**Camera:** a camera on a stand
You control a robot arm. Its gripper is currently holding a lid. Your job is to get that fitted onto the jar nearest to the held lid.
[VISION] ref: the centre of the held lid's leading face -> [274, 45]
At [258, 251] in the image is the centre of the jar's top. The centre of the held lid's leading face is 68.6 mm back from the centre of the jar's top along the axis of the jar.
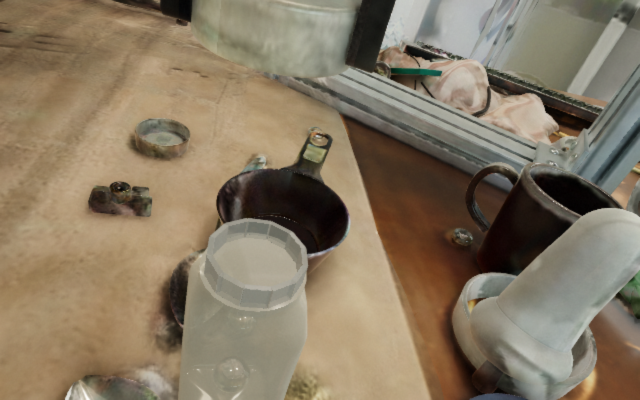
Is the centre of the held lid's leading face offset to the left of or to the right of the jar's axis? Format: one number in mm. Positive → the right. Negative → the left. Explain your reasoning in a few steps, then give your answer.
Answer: Leading end at [274, 45], jar at [258, 251]
Gap along the axis ≈ 68.6 mm
Pushed straight on, it lands at [237, 240]
Its miss has a component of 23.5 px to the left
Scale that way ≈ 2.91 px/mm
Offset = 23.5 / 2.91 = 8.1 mm
Answer: -8.1

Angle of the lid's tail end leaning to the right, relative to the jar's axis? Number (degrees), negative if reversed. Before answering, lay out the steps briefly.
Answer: Leading end at [274, 45]
10 mm back along its center line: [281, 4]
If it were straight, that would be at [281, 4]
The difference has a component of 0.7 px to the left
At about 4.21 px/mm, that's 0.7 / 4.21 = 0.2 mm
Its tail end leans asin(0.2 / 10) = 1° that way, so its leading end points to the right
Answer: -1

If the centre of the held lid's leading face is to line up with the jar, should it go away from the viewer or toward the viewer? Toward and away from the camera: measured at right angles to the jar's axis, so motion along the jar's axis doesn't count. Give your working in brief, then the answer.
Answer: Leading end at [274, 45], jar at [258, 251]
Gap along the axis ≈ 68.6 mm
Pushed straight on, it lands at [237, 240]
Its miss has a component of 6.5 px away from the viewer
Scale that way ≈ 1.99 px/mm
Offset = 6.5 / 1.99 = 3.3 mm
Answer: Toward

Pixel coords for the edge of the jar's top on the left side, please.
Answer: [207, 241]

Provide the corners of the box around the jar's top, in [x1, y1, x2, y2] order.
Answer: [206, 217, 307, 291]

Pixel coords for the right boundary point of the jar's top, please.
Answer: [308, 260]

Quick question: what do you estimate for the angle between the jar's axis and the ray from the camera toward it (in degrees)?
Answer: 46

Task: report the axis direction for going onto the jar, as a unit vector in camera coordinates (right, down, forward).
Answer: [-0.25, 0.78, 0.57]

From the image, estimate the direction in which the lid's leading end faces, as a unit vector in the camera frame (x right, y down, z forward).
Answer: [-0.23, 0.77, 0.59]

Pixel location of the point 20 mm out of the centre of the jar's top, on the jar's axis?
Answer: [269, 206]

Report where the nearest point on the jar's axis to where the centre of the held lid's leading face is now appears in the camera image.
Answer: [304, 57]
